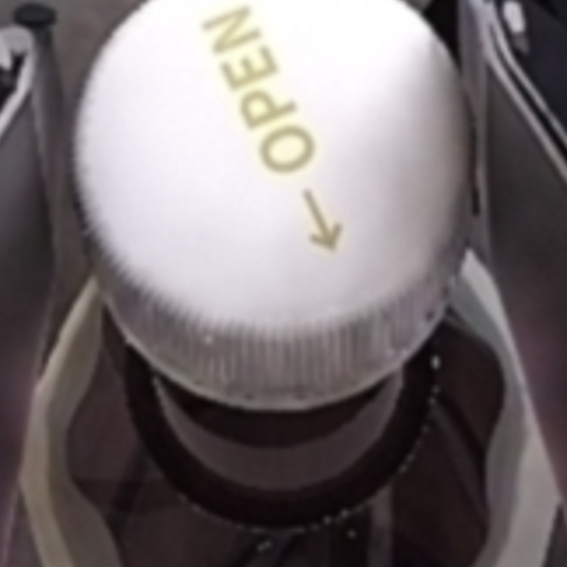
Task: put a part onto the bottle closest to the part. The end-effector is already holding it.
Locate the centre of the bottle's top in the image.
[273, 305]

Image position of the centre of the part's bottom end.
[278, 214]

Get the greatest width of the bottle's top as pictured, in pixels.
272

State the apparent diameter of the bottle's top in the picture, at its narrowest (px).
262

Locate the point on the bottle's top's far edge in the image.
[257, 177]

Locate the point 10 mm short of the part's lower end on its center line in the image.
[273, 158]

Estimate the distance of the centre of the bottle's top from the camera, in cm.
15.6 cm

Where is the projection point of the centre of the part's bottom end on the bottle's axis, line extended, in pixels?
[257, 192]

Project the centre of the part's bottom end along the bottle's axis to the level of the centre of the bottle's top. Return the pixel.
[291, 325]

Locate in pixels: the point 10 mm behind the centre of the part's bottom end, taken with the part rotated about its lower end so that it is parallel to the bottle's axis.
[271, 159]

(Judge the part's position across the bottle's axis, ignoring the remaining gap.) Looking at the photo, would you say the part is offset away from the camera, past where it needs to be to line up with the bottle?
No

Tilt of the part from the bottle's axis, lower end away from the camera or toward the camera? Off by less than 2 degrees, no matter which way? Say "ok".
ok
